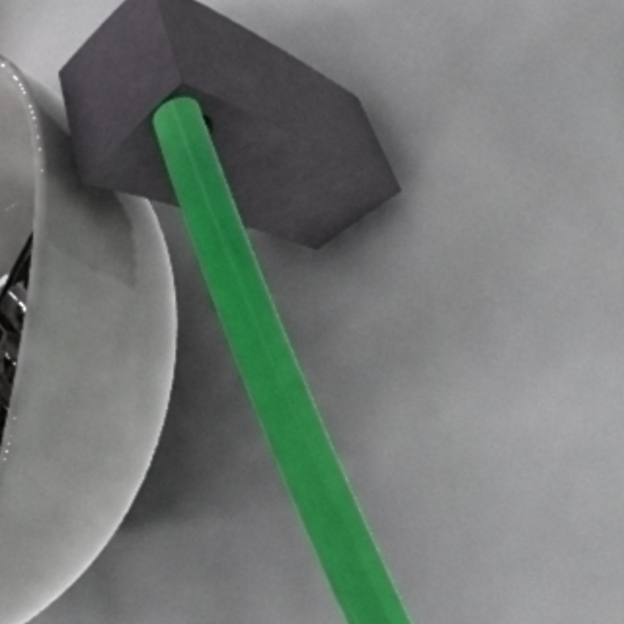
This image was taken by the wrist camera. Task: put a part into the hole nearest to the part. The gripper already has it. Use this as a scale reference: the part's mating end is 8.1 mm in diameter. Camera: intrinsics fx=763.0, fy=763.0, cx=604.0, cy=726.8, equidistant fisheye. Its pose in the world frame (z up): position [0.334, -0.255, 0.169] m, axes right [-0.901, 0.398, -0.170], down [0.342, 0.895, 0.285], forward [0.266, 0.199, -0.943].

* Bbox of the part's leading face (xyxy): [153, 96, 198, 131]
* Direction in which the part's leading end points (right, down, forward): [-0.42, -0.89, -0.17]
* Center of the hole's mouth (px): (186, 133)
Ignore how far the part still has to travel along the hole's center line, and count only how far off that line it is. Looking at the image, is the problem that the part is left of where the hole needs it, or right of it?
It's left of it.
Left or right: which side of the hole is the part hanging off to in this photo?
left
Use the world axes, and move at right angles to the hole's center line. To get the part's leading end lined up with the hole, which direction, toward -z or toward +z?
-z
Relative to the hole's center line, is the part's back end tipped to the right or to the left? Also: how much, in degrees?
1° right
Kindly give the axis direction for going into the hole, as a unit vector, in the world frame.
[0.00, -1.00, 0.00]
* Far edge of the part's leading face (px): (180, 128)
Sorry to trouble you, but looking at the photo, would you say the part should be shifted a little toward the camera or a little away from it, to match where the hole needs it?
away
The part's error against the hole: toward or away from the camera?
Toward
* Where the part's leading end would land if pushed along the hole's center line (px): (173, 106)
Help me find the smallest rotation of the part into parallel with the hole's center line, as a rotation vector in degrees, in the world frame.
[-1, 0, -1]
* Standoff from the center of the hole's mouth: 2.1 mm
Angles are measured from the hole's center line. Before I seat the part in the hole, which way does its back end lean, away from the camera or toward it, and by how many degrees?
Toward the camera, by 2 degrees.
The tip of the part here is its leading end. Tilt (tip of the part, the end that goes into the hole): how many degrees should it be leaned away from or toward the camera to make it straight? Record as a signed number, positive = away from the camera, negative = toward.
-2°
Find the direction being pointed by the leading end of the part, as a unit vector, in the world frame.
[0.02, -1.00, -0.02]
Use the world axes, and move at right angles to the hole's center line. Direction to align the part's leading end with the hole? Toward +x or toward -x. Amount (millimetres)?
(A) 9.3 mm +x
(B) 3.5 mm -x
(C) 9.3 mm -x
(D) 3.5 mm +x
D
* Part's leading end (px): (175, 114)
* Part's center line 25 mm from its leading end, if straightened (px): (209, 214)
